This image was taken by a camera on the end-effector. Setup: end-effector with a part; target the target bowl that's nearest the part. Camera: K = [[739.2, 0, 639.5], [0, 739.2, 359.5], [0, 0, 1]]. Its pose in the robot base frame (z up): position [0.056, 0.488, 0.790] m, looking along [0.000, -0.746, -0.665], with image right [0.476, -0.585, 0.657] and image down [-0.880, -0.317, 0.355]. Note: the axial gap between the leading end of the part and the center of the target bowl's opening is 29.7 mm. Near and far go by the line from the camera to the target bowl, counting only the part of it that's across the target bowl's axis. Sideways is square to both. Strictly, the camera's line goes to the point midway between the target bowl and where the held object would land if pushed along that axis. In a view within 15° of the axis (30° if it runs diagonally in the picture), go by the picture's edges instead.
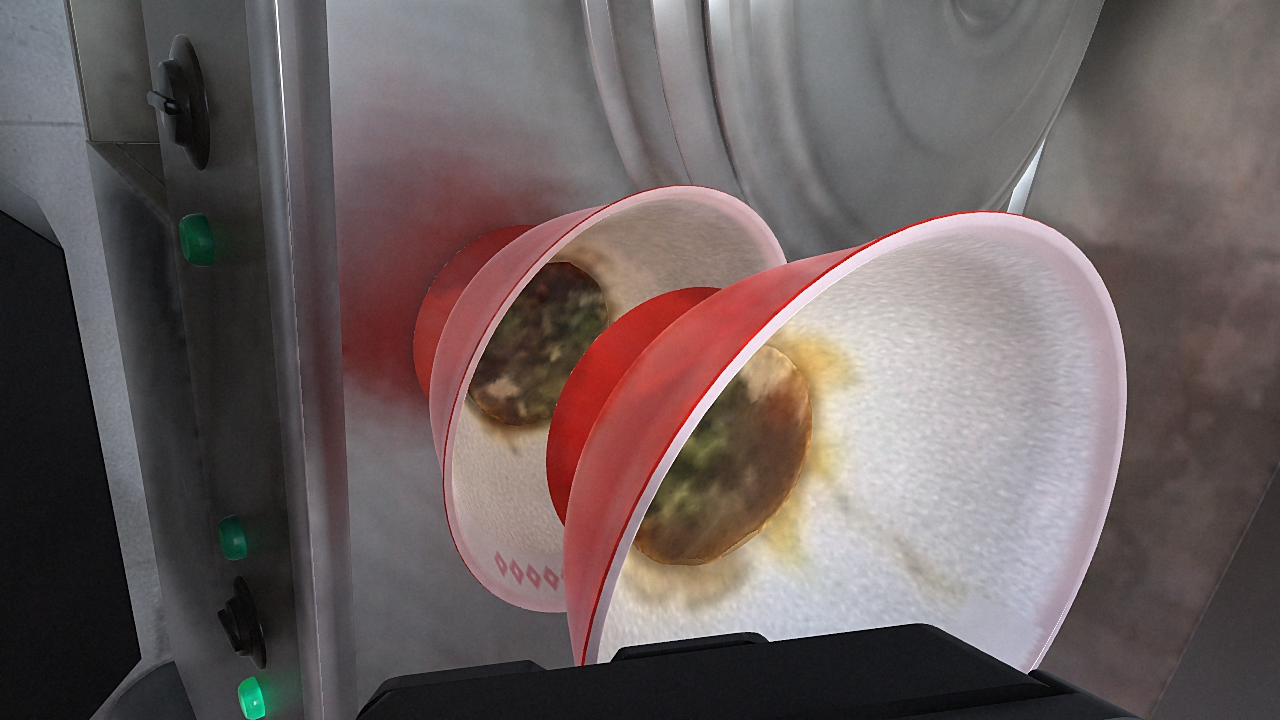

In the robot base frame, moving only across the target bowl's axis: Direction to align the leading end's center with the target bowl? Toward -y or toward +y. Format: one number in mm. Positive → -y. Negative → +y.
16.5

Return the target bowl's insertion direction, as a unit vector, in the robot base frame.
[0.00, 0.00, -1.00]

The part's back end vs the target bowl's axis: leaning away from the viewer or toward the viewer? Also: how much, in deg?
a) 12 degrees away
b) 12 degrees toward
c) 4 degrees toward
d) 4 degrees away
b

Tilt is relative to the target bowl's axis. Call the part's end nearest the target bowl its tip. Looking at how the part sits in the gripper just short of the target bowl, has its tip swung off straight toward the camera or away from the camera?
Its tip has swung 12° away from the camera.

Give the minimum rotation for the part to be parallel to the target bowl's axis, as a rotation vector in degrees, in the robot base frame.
[12, 1, 0]

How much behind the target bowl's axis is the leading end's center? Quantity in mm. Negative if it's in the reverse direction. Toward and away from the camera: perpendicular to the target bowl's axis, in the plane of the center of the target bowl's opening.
-16.6

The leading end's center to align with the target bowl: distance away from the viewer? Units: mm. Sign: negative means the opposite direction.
16.6

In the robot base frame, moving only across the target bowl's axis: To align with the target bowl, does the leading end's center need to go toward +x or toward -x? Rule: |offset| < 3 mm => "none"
none

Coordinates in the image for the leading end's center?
(682, 432)

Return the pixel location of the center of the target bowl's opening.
(651, 413)

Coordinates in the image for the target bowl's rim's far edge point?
(747, 471)

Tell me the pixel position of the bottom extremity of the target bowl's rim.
(536, 604)

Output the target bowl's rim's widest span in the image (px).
447 px

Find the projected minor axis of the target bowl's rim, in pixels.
288 px

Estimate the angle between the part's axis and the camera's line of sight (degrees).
42 degrees

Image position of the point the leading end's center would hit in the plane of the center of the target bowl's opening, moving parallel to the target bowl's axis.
(627, 399)

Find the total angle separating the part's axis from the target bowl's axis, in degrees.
12 degrees
